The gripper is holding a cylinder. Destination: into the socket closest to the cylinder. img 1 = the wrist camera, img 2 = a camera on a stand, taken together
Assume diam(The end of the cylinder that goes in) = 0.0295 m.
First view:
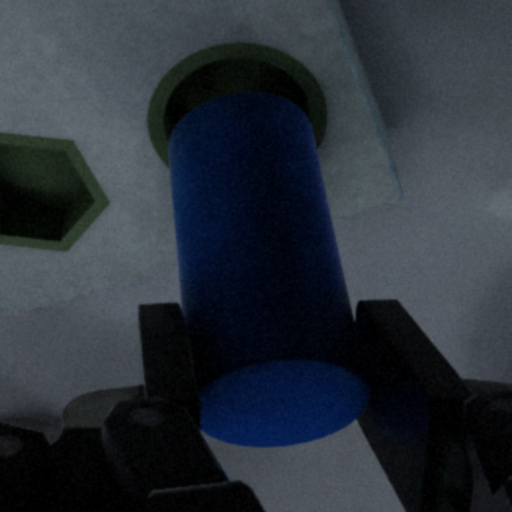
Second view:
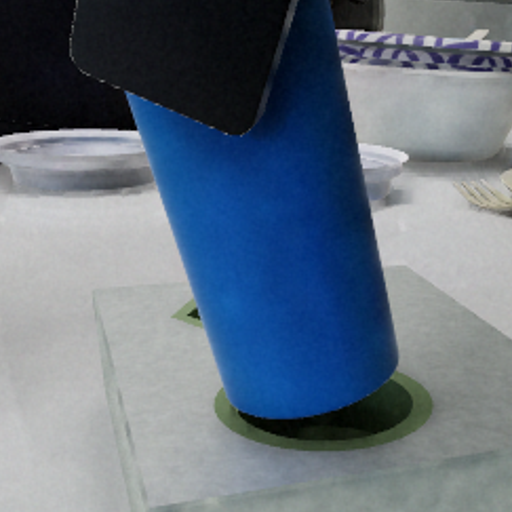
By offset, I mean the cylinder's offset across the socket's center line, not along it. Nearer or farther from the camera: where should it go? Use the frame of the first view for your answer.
nearer
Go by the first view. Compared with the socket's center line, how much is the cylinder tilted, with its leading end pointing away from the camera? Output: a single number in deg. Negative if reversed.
-12
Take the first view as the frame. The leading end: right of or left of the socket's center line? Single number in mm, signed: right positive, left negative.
1
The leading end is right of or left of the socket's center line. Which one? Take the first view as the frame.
right
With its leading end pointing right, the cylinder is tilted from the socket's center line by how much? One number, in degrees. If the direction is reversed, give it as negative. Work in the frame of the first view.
-5
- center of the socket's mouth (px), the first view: (236, 122)
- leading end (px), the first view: (239, 143)
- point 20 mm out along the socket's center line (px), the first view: (237, 178)
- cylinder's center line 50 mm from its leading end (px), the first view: (273, 352)
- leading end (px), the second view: (313, 372)
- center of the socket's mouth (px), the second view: (324, 400)
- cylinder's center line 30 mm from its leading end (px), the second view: (267, 195)
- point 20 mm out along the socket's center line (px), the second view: (324, 285)
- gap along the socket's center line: 5 mm
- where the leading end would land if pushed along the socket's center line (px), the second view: (313, 401)
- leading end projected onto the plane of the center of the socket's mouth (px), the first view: (239, 129)
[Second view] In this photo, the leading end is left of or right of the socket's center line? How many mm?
left, 2 mm
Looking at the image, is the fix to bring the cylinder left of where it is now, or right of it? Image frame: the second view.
The fix is to bring it right.
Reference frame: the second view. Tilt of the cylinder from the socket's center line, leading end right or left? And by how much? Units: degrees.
right, 12°
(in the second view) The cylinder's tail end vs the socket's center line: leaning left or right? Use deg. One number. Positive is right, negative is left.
-12
